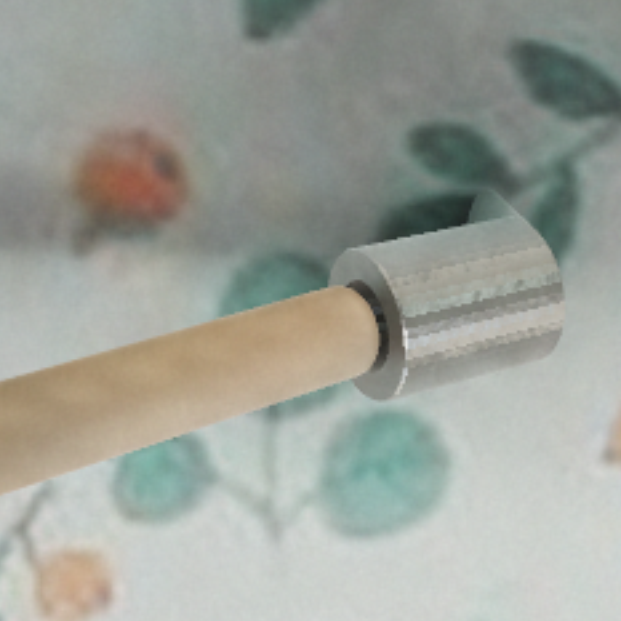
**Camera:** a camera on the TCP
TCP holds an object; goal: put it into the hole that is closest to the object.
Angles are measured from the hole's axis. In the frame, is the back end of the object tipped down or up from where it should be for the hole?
down
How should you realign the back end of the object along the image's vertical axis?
Tilt it up
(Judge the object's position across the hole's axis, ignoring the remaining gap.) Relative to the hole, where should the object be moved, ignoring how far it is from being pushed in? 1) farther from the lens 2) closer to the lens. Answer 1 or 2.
1
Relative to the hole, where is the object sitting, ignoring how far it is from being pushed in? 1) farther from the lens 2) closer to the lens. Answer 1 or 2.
2
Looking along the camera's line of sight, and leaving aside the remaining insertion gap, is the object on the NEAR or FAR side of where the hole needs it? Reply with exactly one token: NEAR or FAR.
NEAR
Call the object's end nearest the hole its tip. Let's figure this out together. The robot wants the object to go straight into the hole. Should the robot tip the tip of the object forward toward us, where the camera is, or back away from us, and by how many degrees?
Forward toward us, 6 degrees.
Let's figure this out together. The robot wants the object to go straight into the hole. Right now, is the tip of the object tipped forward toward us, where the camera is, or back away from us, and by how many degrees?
Back away from us, 6 degrees.
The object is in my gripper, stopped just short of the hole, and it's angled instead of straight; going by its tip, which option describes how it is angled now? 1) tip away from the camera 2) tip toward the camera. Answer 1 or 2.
1
